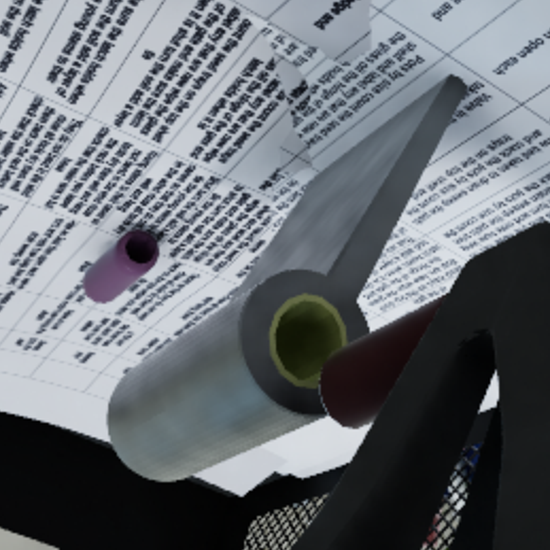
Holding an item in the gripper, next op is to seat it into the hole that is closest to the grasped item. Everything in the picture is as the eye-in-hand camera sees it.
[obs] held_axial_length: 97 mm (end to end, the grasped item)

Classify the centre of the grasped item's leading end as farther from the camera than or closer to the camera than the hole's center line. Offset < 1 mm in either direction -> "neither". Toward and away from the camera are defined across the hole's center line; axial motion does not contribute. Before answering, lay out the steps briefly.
Leading end at [343, 390], hole at [309, 340]
Gap along the axis ≈ 7.1 mm
Pushed straight in, it lands at [318, 402]
Its miss has a component of 17.8 px closer to the camera
Scale that way ≈ 5.89 px/mm
Offset = 17.8 / 5.89 = 3.0 mm
=> closer

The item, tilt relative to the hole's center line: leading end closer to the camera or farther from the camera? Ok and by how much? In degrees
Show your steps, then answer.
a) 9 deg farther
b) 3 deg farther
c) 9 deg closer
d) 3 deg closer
Leading end at [343, 390]
10 mm back along its center line: [389, 369]
If it were straight, that would be at [381, 373]
The difference has a component of 9.8 px farther from the camera
At about 6.11 px/mm, that's 9.8 / 6.11 = 1.6 mm
Its tail end leans asin(1.6 / 10) = 9° that way, so its leading end points closer to the camera
=> c
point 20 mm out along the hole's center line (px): [381, 300]
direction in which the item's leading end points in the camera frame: [-0.70, 0.44, 0.56]
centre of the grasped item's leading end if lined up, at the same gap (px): [333, 327]
